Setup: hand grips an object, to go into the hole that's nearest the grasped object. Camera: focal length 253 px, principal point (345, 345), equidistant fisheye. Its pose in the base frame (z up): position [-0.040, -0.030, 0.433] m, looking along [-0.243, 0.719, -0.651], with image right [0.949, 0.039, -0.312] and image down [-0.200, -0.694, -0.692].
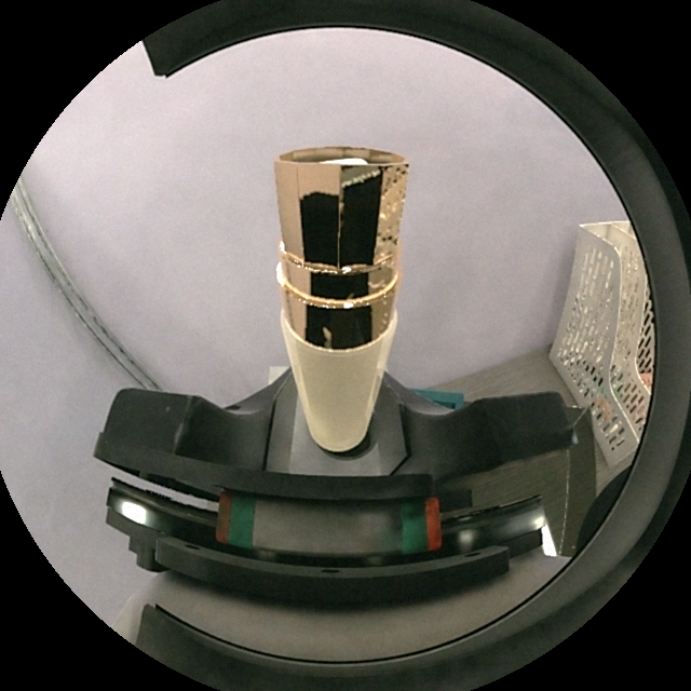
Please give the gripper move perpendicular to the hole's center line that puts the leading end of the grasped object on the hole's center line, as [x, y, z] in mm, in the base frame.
[5.5, -2.9, -2.5]
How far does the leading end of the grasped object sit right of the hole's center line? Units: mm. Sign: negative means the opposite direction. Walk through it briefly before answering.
Leading end at (338, 424), hole at (346, 428)
Gap along the axis ≈ 0.3 mm
Pushed straight in, it lands at (338, 424)
Its miss has a component of 8.4 px left
Scale that way ≈ 1.39 px/mm
Offset = 8.4 / 1.39 = 6.0 mm
=> -6.0
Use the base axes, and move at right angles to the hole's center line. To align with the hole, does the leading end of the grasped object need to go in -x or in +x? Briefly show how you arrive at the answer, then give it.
Move right ≈ 6.0 mm, along [0.94, 0.01, -0.34]
Move away from the camera ≈ -3.0 mm, along [0.04, 0.99, 0.14]
x: 6.0 × 0.94 + -3.0 × 0.04 = 5.5 mm
=> +x
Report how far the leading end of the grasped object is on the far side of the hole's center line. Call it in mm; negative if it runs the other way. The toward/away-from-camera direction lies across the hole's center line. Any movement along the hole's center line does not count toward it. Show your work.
Leading end at (338, 424), hole at (346, 428)
Gap along the axis ≈ 0.3 mm
Pushed straight in, it lands at (338, 424)
Its miss has a component of 3.9 px away from the camera
Scale that way ≈ 1.29 px/mm
Offset = 3.9 / 1.29 = 3.0 mm
=> 3.0
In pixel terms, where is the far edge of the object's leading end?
(339, 398)
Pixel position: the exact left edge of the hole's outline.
(316, 427)
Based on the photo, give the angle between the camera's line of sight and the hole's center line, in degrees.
19
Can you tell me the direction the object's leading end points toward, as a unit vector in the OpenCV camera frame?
[-0.03, 0.62, 0.78]
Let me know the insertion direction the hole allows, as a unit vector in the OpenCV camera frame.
[-0.02, 0.61, 0.79]
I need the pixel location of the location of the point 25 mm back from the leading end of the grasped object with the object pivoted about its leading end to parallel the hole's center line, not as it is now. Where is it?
(337, 410)
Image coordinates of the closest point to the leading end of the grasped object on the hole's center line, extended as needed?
(346, 428)
